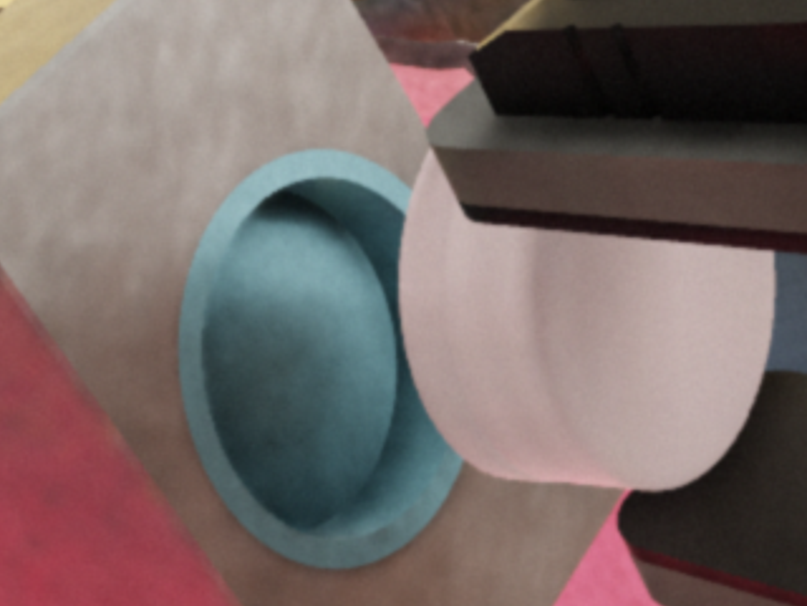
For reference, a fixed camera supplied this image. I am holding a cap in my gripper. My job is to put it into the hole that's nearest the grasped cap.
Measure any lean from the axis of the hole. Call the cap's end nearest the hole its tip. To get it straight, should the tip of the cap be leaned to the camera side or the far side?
Lean it 4° to the far side.

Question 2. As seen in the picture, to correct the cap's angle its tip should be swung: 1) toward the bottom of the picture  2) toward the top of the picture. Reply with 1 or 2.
1

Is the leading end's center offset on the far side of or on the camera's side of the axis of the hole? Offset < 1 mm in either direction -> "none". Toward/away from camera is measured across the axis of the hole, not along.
camera's side
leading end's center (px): (523, 280)
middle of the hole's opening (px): (339, 356)
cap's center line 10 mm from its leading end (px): (625, 282)
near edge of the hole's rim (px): (202, 370)
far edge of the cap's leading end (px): (631, 272)
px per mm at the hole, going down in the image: 10.6
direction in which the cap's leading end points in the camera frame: [-0.74, 0.02, 0.67]
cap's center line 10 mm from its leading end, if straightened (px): (620, 270)
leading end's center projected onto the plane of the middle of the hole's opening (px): (304, 303)
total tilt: 7°
